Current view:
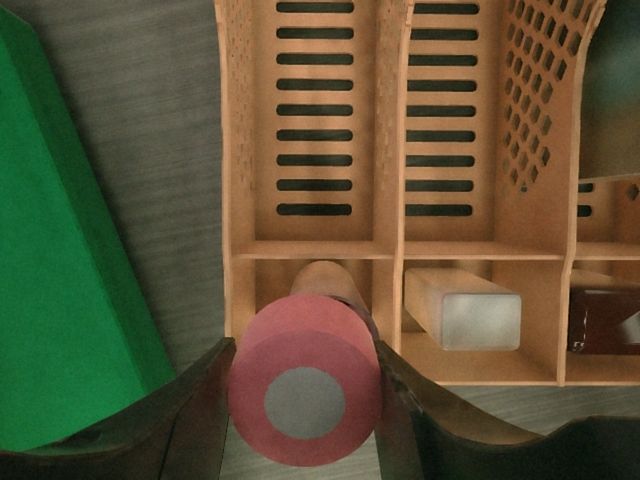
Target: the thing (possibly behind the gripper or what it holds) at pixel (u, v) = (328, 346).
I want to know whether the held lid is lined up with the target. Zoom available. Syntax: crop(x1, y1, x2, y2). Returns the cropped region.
crop(110, 180, 410, 480)
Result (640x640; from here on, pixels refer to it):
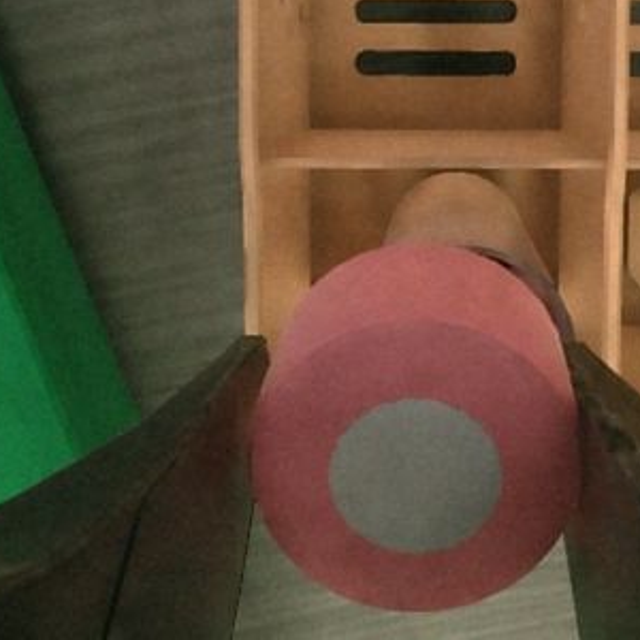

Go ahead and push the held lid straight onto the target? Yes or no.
No. Tilt the held lid's rear end 8.6° toward the viewer, pivoting on its leading end. Move the held lid 7.8 mm to the right and 6.1 mm away from the viewer. Then guide it straight on.
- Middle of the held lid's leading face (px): x=420, y=380
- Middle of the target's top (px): x=466, y=354
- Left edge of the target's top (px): x=354, y=357
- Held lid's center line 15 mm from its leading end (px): x=417, y=434
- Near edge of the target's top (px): x=464, y=244
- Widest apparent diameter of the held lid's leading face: 290 px
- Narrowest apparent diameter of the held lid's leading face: 264 px
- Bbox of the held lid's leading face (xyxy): [275, 244, 564, 507]
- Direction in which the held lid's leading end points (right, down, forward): [-0.01, -0.22, 0.98]
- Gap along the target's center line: 30.3 mm
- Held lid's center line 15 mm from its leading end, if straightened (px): x=418, y=418
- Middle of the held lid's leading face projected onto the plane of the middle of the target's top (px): x=423, y=323
